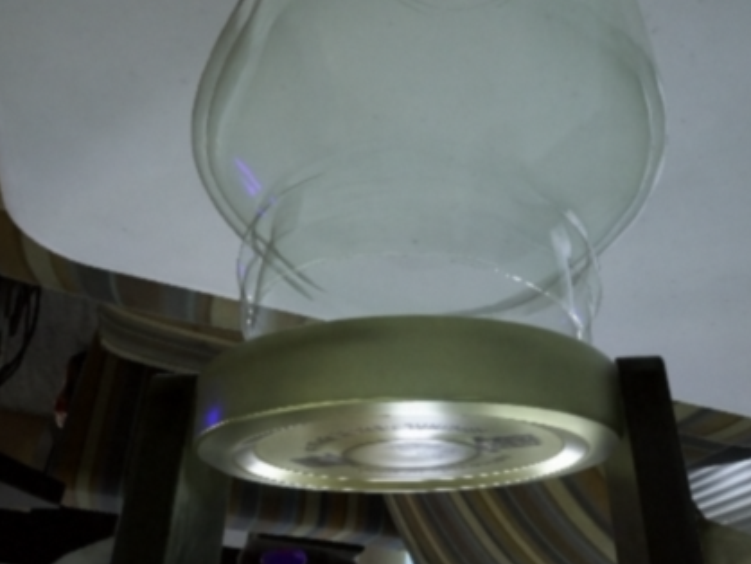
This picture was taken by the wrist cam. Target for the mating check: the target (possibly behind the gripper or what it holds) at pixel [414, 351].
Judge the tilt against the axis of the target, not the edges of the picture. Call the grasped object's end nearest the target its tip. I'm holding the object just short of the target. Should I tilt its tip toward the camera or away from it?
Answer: Away from the camera.

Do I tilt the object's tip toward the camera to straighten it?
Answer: No.

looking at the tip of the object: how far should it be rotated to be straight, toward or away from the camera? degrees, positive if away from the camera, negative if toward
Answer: +7°

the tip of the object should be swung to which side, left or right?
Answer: right

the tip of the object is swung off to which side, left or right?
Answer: left

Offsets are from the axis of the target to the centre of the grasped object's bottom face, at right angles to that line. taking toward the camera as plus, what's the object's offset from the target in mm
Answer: -2.6 mm

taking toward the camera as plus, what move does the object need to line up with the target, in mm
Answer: +2.6 mm
